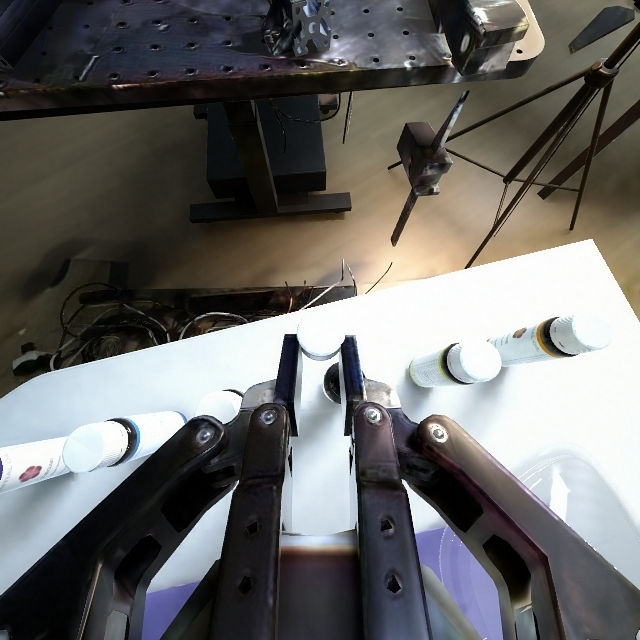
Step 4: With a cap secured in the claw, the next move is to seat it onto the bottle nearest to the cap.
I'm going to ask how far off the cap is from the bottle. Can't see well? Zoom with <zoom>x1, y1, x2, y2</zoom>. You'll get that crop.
<zoom>250, 240, 420, 410</zoom>
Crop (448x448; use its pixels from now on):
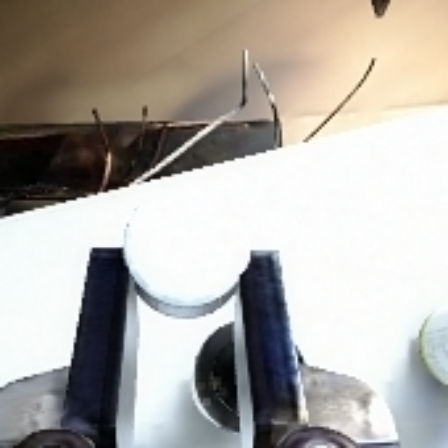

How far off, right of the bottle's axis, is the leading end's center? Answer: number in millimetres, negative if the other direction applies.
-13.4

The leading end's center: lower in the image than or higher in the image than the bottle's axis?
higher

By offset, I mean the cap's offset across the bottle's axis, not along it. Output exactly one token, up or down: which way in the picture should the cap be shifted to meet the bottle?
down
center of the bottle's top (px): (254, 374)
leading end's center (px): (185, 260)
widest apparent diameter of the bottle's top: 86 px
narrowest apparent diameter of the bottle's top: 81 px
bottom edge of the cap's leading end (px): (185, 319)

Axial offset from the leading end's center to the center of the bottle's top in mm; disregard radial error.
Hard to tell from nearly end-on: probably 9 to 25 mm. A side view would settle it.
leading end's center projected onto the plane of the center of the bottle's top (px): (185, 274)
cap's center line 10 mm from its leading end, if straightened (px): (185, 248)
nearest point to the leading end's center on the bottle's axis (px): (263, 371)
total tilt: 1 deg
